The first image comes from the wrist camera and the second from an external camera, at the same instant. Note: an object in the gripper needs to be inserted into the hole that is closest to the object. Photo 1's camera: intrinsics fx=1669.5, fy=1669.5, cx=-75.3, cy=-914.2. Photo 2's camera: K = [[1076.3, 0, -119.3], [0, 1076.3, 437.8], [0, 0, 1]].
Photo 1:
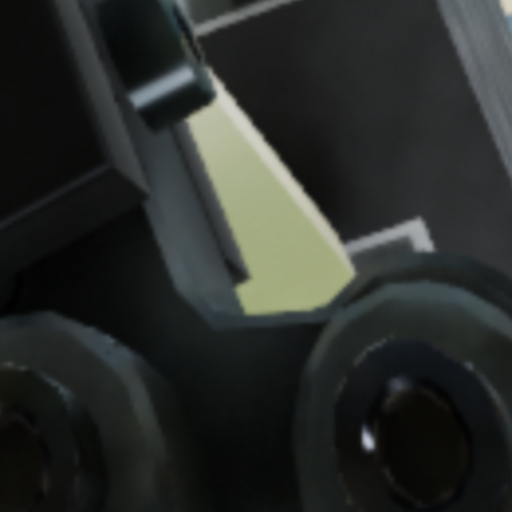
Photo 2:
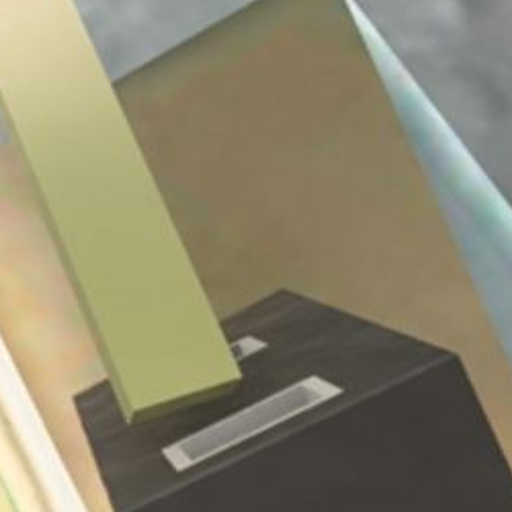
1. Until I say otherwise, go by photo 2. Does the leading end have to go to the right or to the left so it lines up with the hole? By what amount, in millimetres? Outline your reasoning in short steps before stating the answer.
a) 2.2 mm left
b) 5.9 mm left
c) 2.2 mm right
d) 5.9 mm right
Leading end at (185, 404), hole at (247, 422)
Gap along the axis ≈ 4.8 mm
Pushed straight in, it lands at (201, 436)
Its miss has a component of 47.5 px to the left
Scale that way ≈ 8.01 px/mm
Offset = 47.5 / 8.01 = 5.9 mm
Final answer: d
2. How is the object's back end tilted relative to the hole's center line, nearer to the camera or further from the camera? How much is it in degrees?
26 deg further
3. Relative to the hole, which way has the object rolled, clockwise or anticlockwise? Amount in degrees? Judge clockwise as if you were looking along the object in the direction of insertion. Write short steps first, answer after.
Across its leading end, its midline runs from (132, 423) to (238, 385)
Matched to the hole, that would run from (131, 425) to (239, 383)
So it's rolled about 10° anticlockwise
Final answer: 10 deg anticlockwise
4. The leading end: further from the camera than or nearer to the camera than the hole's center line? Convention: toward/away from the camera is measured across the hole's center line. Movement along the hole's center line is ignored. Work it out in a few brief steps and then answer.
Photo 2: leading end at (185, 404), hole at (247, 422)
Photo 1: leading end at (295, 288), hole at (360, 300)
Let g be the gap along the axis, d the offset away from photo 2's camera, and s the offset to the right in photo 2
s ≈ -5.9 mm
In photo 2 it looks 5.5 mm out along the axis: 0.96 g + 0.29 d + 0.01 s = 5.5
In photo 1 it looks -5.5 mm across the axis (right is positive): -0.88 d + 0.48 s = -5.5
Solving: g = 4.9 mm, d = 3.0 mm
Final answer: further
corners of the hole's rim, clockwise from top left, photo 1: (277, 278), (411, 233), (446, 323), (308, 367)
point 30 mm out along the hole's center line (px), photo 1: (305, 362)
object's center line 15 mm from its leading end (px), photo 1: (256, 242)
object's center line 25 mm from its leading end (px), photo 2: (114, 240)
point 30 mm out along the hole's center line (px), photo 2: (142, 212)
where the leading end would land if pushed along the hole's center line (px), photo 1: (304, 280)
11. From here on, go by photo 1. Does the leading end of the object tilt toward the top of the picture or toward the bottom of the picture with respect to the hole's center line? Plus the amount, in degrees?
26 deg down
